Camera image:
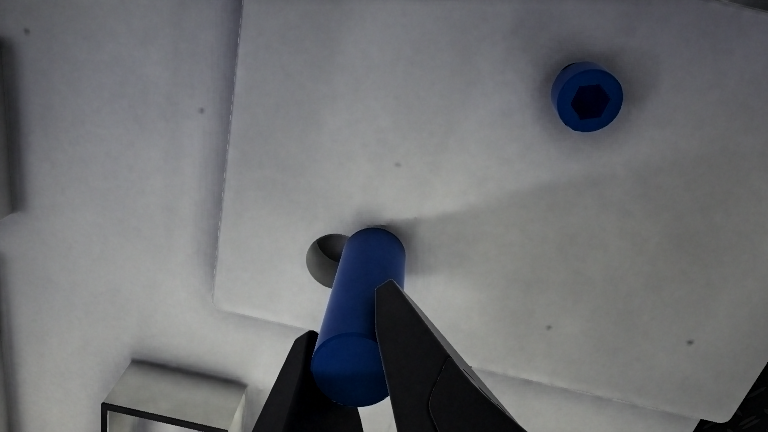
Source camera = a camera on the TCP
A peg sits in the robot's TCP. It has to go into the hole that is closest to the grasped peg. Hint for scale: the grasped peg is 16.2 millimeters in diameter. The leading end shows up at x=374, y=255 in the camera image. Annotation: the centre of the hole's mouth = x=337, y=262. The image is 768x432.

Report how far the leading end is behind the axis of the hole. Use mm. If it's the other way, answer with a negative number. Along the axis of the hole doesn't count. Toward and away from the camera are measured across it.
-6
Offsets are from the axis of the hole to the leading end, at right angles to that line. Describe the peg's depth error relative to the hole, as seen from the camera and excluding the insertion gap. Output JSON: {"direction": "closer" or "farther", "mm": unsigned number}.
{"direction": "closer", "mm": 6}
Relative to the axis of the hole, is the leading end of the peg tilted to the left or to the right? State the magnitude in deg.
0°
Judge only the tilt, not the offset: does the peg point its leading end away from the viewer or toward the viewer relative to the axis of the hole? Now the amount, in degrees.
5° away
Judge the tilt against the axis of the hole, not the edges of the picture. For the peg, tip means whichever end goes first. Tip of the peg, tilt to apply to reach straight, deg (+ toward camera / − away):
5°
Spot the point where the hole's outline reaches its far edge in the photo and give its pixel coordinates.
x=331, y=288
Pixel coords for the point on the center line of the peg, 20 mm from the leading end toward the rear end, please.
x=367, y=293
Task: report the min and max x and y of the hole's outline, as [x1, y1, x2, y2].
[306, 234, 369, 288]
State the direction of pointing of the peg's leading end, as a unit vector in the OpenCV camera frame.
[0.06, -0.37, 0.93]
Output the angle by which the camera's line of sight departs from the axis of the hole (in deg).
32
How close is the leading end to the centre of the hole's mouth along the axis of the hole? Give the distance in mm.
2 mm
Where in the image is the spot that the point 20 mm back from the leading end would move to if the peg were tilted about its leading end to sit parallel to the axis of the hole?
x=365, y=299
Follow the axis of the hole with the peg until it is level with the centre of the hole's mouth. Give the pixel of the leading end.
x=374, y=252
